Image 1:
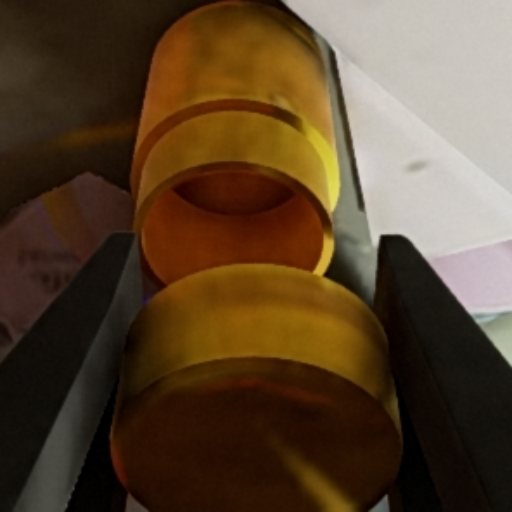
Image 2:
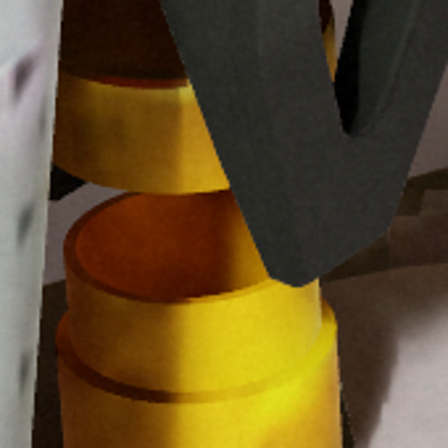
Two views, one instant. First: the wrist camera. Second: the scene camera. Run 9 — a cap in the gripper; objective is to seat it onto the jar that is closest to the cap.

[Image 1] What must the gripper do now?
Move the cap 3 mm to the left and 2 mm toward the viewer. Then push it straight on.
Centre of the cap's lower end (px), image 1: (256, 361)
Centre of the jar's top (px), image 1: (232, 241)
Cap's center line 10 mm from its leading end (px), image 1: (255, 449)
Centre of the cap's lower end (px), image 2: (187, 120)
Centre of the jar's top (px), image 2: (189, 241)
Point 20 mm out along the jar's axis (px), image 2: (177, 57)
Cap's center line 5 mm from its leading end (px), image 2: (183, 73)
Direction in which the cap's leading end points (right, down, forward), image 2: [0.13, 0.87, 0.48]
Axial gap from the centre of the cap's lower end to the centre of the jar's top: 15 mm
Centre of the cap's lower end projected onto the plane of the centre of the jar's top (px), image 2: (196, 259)
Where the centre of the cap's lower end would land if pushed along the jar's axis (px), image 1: (256, 256)
